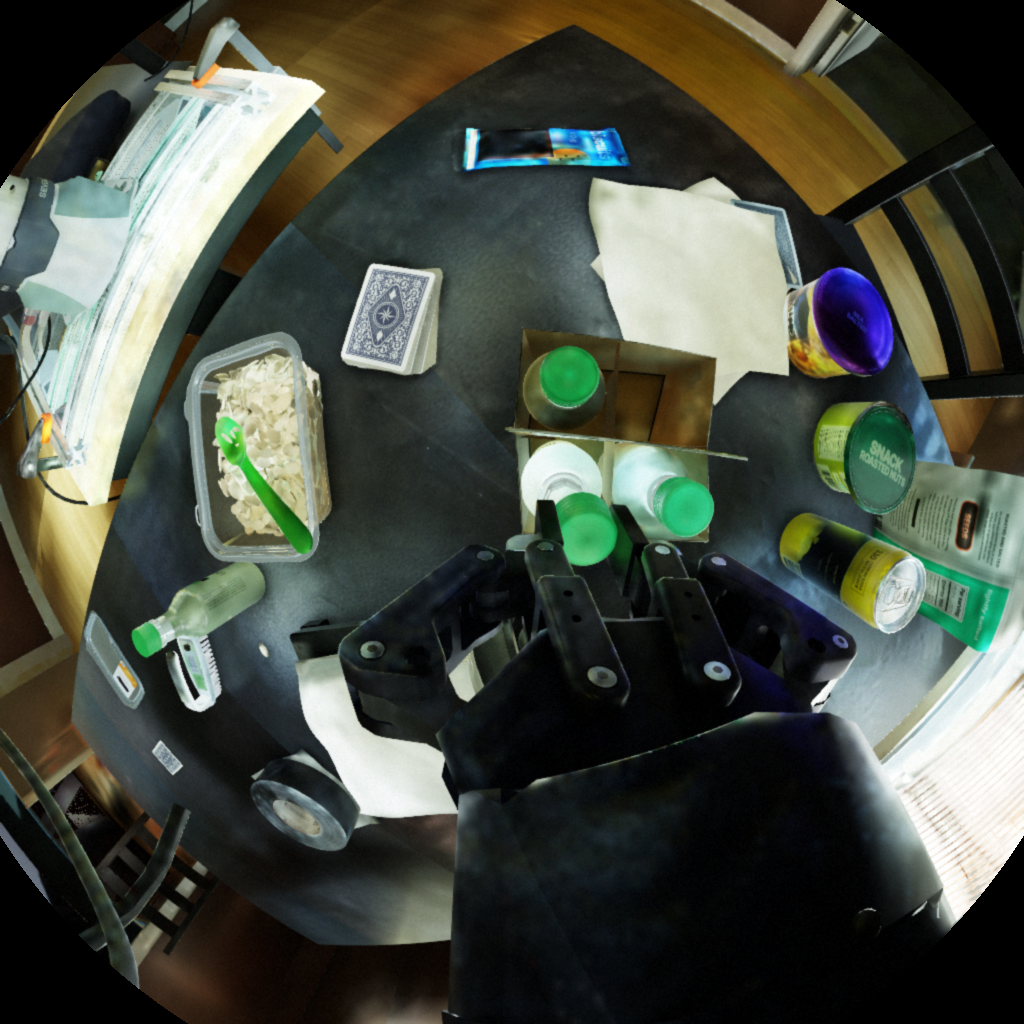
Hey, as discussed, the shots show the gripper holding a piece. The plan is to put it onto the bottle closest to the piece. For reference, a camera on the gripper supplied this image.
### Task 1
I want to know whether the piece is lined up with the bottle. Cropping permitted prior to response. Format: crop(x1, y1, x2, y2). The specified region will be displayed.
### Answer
crop(510, 440, 630, 560)
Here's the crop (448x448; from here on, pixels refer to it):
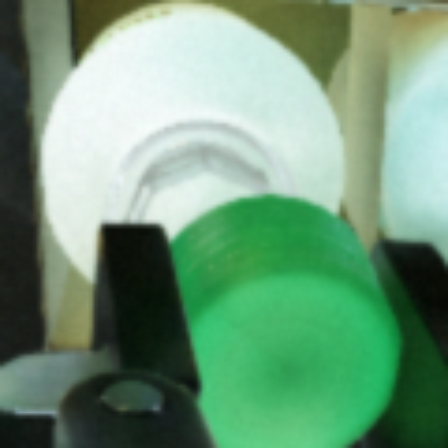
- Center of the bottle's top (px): (208, 247)
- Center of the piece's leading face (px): (259, 292)
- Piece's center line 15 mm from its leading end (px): (281, 359)
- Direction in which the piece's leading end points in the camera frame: [-0.01, -0.44, 0.90]
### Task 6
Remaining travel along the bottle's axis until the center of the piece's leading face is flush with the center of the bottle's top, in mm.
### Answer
Can't tell exactly from nearly end-on: roughly 1 to 20 mm. A side view would help.
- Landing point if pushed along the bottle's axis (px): (255, 281)
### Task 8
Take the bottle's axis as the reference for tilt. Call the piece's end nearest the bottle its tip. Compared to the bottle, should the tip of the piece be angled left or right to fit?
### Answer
Right.
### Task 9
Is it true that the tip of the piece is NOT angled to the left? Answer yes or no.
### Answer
no
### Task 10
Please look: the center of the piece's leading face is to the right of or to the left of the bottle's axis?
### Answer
Right
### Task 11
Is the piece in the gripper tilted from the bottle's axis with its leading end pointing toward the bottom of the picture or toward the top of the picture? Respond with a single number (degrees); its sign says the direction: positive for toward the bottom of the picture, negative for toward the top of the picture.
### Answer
-15
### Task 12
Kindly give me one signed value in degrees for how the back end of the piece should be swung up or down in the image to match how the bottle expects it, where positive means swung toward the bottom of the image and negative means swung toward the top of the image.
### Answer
-15°
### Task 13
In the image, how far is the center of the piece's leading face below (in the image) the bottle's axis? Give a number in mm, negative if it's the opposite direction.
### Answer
3.8
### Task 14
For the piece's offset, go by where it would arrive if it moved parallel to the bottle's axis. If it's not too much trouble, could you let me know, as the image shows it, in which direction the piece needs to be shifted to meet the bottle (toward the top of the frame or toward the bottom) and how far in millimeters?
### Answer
Toward the top of the frame, 3.8 mm
